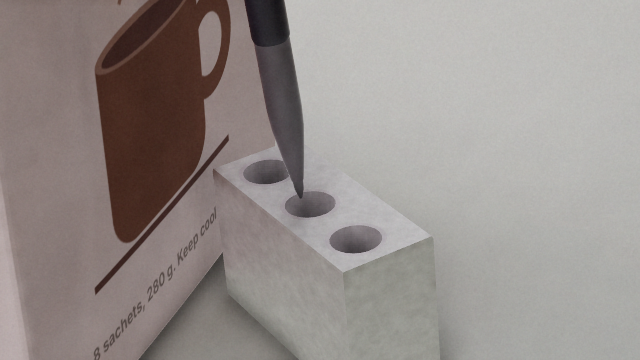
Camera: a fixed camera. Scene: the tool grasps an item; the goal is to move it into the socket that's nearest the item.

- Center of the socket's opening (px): (310, 204)
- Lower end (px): (300, 197)
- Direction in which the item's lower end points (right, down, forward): [0.15, 0.87, 0.47]
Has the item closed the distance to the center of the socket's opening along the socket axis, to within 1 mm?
Yes
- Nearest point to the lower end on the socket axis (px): (310, 204)
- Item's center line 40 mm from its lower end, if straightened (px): (285, 43)
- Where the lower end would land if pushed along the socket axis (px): (300, 198)
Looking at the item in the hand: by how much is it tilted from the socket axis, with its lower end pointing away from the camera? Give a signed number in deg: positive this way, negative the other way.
-2.2
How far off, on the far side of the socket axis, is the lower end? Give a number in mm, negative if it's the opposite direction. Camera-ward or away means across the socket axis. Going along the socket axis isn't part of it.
3.3
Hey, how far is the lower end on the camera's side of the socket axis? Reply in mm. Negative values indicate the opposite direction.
-3.3
